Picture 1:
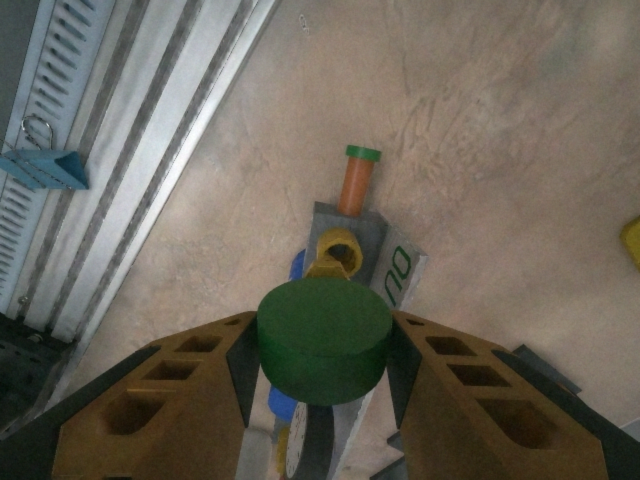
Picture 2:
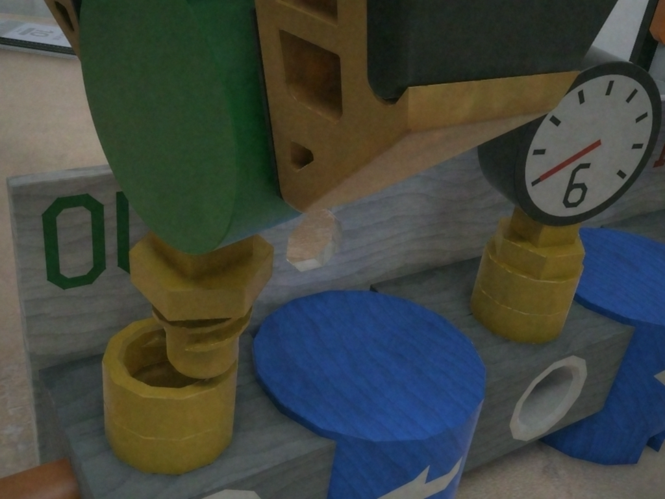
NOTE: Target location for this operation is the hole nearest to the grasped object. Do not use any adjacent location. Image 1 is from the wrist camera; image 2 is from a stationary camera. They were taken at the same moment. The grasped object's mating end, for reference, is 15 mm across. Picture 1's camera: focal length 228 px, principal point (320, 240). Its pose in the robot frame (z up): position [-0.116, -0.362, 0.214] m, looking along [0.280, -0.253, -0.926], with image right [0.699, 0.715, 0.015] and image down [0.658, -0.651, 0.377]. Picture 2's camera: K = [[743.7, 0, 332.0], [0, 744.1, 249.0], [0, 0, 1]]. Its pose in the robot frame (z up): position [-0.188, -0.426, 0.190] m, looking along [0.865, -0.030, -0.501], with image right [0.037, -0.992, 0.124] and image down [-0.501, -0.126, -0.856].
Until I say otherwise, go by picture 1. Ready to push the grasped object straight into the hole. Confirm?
Not yet. Tilt the grasped object's back end 2.9° right and 5.6° to the far side, pivoting on its leading end. Shift the grasped object 8.8 mm right. Then guide it straight in.
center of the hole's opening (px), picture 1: (339, 259)
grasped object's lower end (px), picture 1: (326, 265)
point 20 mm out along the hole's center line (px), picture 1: (343, 276)
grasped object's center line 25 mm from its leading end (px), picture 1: (325, 284)
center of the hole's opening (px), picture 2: (172, 353)
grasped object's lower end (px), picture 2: (202, 356)
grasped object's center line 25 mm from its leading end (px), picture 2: (202, 265)
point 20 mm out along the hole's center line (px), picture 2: (174, 277)
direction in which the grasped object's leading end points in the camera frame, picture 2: [-0.10, 0.80, 0.59]
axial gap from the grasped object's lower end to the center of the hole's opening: 3.9 mm
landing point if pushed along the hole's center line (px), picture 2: (202, 370)
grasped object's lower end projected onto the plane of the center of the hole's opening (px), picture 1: (326, 262)
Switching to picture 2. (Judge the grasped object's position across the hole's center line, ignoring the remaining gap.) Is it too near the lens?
Yes
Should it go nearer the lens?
No
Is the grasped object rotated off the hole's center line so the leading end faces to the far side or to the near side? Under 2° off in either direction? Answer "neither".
far side
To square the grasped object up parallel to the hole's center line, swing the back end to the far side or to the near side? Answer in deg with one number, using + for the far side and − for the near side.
5.9
